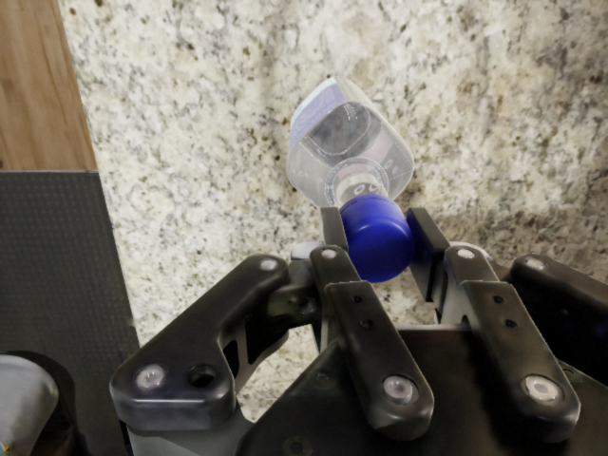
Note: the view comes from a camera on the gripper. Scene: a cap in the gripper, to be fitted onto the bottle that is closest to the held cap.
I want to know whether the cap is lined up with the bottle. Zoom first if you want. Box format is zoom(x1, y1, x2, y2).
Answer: zoom(280, 160, 420, 300)
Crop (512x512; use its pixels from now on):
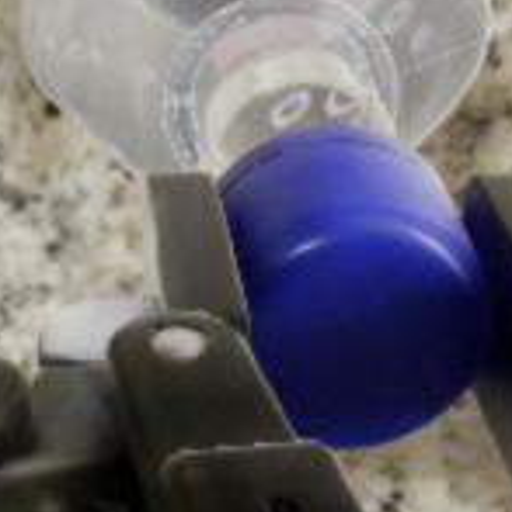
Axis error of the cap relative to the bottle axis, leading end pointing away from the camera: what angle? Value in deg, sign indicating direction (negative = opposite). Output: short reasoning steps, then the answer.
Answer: Leading end at [322, 243]
20 mm back along its center line: [351, 336]
If it were straight, that would be at [349, 329]
The difference has a component of 7.4 px farther from the camera
At about 8.17 px/mm, that's 7.4 / 8.17 = 0.9 mm
Its rear end leans asin(0.9 / 20) = 3° that way, so its leading end points closer to the camera
=> -3
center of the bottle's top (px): [300, 164]
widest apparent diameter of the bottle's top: 202 px
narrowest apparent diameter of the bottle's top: 178 px
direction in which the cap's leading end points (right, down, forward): [-0.01, -0.49, 0.87]
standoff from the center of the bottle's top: 18.9 mm
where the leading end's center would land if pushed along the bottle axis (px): [301, 176]
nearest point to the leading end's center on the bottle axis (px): [321, 229]
